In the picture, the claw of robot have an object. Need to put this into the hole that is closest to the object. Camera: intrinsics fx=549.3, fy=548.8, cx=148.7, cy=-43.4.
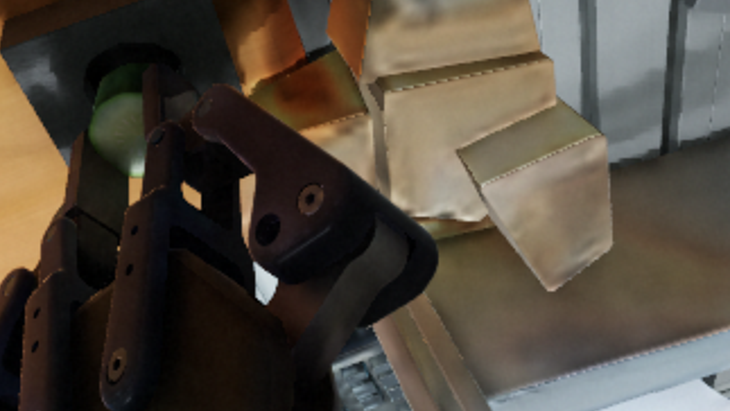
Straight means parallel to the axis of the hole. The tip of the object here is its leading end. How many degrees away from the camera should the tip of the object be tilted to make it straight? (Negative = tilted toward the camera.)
-11°
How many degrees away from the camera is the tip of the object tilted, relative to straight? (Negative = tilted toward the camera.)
11°
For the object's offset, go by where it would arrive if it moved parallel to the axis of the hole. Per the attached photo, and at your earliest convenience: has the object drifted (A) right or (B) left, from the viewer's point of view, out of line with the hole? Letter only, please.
A
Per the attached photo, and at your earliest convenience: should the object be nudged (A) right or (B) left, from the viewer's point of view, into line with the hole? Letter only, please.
B
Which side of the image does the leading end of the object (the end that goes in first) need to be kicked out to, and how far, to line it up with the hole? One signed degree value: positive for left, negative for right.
8°
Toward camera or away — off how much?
5.2 mm away from the camera.
